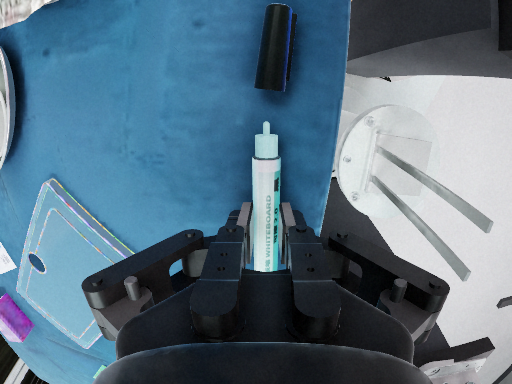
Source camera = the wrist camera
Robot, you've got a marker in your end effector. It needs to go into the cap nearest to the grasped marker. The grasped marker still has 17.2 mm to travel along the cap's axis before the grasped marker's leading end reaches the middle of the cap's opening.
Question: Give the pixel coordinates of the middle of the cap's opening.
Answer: (269, 89)

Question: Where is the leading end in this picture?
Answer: (266, 121)

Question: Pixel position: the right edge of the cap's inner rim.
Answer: (282, 91)

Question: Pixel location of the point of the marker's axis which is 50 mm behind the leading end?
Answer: (266, 206)

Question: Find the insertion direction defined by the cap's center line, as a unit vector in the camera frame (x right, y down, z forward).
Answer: [0.11, -0.92, -0.38]

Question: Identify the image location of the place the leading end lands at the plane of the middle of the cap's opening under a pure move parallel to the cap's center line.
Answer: (270, 90)

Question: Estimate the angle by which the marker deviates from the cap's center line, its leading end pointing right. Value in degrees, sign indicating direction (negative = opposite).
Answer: -7

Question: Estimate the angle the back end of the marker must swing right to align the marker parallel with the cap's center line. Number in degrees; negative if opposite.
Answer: -7
